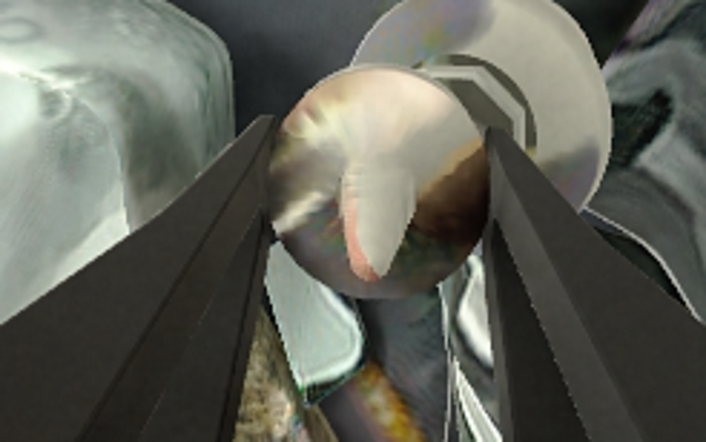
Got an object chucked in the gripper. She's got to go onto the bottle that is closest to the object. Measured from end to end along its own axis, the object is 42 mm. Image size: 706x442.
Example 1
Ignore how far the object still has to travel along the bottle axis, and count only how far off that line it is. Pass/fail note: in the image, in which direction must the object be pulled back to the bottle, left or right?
Right

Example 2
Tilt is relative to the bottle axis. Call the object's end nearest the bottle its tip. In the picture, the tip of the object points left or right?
left

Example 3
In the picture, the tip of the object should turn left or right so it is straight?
right

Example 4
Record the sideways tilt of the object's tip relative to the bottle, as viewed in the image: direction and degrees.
Left, 15°
